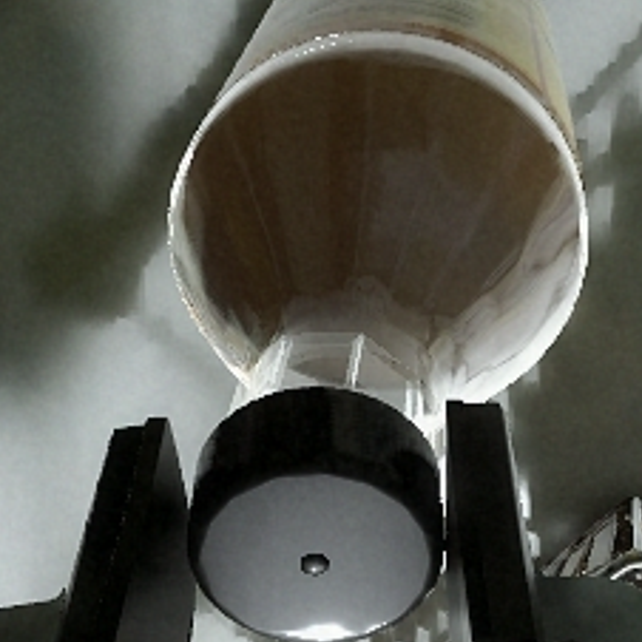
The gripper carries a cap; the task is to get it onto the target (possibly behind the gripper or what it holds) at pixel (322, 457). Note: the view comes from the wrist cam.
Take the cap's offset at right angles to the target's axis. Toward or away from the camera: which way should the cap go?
Toward the camera
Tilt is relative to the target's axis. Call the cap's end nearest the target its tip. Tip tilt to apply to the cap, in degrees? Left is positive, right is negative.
-5°
